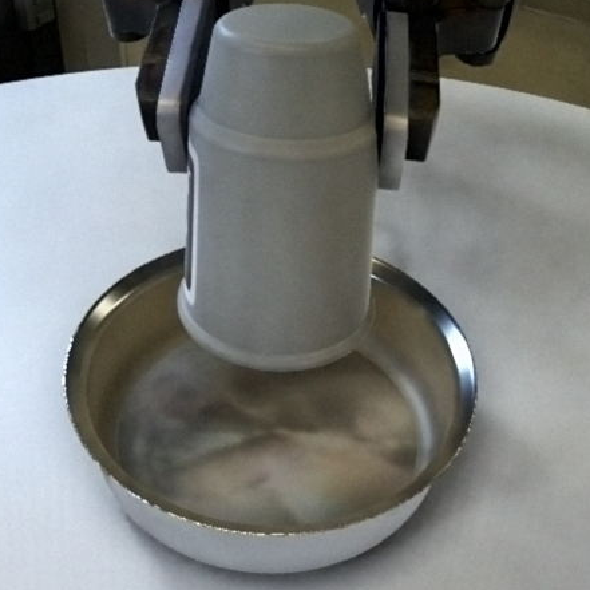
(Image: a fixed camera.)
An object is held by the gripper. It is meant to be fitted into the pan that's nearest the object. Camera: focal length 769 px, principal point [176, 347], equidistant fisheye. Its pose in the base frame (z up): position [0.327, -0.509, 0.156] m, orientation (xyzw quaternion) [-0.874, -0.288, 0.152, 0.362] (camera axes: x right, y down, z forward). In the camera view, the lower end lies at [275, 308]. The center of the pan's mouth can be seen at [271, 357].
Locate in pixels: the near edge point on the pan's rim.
[262, 530]

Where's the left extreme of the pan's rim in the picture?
[74, 348]

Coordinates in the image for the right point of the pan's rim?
[469, 365]

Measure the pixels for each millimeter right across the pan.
4.2

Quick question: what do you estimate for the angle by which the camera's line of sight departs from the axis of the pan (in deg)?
45.3

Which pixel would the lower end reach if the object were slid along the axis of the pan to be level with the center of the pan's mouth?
[274, 334]

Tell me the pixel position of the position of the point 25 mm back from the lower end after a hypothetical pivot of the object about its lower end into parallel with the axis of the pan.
[278, 221]

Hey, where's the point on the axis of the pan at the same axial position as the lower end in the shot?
[272, 331]

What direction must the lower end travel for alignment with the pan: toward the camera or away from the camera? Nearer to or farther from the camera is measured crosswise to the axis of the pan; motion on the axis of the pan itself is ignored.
Toward

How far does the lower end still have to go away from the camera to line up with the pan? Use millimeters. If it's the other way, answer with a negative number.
-7.9

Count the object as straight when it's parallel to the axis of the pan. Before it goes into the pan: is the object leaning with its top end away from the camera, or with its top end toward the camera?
away

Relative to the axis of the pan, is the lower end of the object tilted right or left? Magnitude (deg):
1.0° left

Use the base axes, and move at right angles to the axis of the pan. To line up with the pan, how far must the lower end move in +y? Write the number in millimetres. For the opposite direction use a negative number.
-7.1

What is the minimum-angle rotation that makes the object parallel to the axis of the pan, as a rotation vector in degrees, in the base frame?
[2, 0, 0]

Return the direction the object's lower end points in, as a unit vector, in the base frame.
[0.00, -0.04, -1.00]

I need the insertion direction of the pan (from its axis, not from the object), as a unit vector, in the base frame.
[0.00, 0.00, -1.00]
